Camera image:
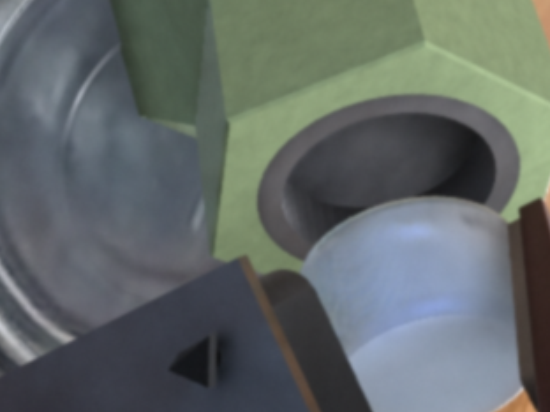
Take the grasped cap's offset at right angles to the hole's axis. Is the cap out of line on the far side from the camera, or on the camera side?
On the camera side, 5.4 mm.

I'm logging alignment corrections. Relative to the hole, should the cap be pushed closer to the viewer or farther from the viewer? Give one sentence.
It should be pushed farther from the viewer.
